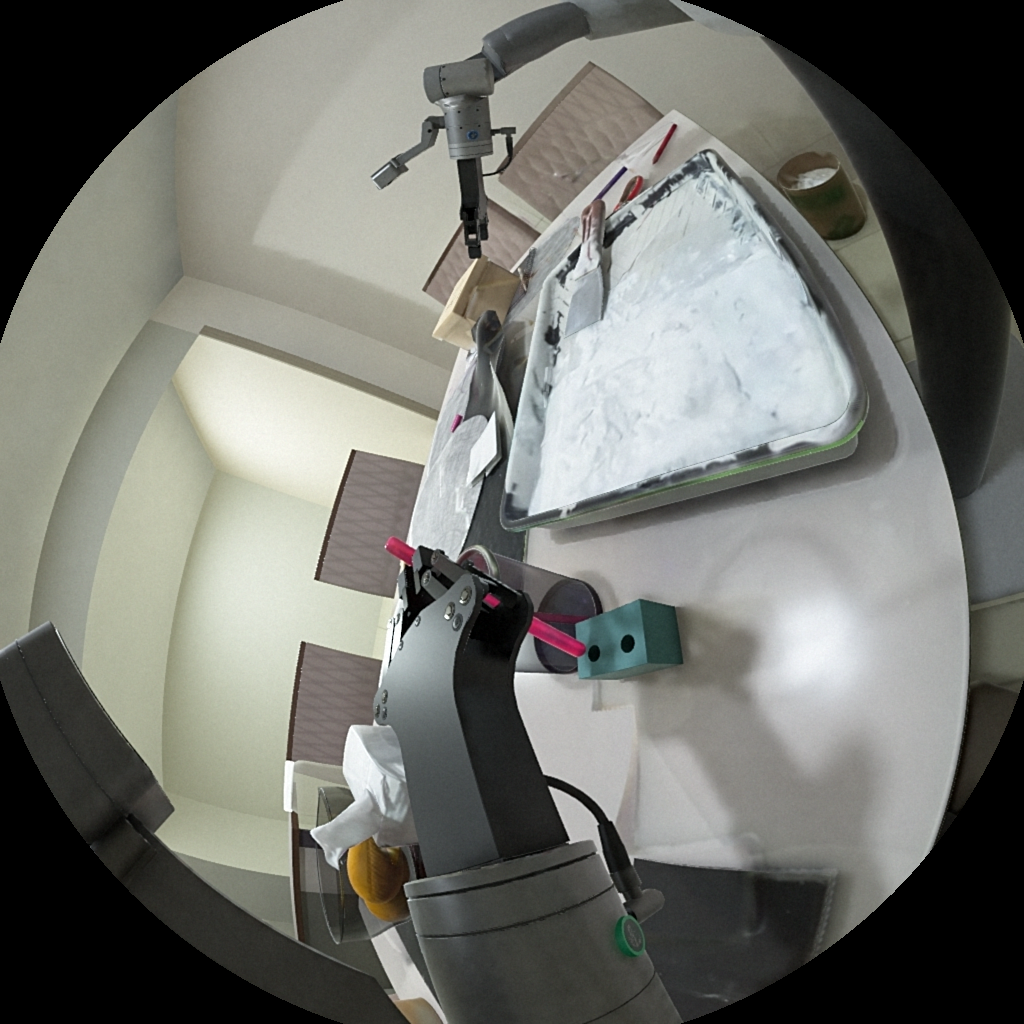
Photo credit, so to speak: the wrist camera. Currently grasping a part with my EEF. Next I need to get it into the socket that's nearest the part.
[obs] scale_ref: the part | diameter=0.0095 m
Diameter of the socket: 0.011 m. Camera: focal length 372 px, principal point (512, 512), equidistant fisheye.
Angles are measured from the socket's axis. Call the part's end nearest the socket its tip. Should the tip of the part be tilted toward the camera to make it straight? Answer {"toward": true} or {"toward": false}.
{"toward": false}
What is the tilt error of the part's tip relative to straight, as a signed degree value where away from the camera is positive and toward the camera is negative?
-8°
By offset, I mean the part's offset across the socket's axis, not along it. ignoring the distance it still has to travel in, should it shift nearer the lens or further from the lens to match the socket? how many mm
nearer the lens, 3.0 mm
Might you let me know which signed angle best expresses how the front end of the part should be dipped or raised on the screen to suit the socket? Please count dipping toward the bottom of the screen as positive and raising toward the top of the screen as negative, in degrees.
-18°
